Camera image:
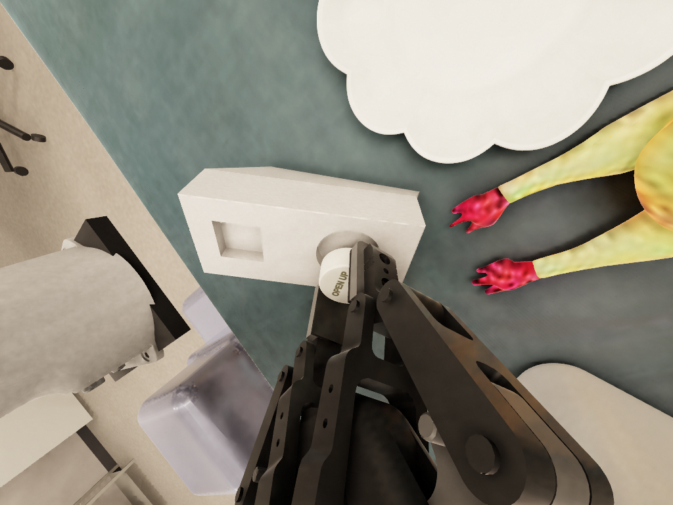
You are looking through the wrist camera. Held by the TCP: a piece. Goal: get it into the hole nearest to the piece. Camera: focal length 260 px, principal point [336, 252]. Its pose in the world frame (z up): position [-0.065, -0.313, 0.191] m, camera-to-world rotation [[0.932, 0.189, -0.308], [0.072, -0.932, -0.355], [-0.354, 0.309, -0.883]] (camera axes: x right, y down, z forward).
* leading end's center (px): [348, 268]
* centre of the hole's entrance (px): [348, 256]
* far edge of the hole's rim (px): [346, 278]
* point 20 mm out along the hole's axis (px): [346, 282]
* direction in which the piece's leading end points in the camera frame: [0.09, -0.66, 0.75]
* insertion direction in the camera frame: [0.07, -0.66, 0.75]
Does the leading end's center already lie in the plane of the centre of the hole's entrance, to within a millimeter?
no
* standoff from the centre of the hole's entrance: 3.4 mm
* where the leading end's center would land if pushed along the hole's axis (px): [348, 264]
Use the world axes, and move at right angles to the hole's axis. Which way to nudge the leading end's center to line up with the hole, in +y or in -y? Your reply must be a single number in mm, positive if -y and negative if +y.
-5.8
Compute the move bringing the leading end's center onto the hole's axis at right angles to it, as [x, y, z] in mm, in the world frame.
[-0.1, 5.8, 2.3]
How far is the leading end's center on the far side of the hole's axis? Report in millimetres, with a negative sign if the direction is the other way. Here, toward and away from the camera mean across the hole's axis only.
6.3
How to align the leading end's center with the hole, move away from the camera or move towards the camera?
towards
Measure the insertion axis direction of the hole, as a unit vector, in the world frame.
[-0.29, 0.35, -0.89]
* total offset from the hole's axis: 6.3 mm
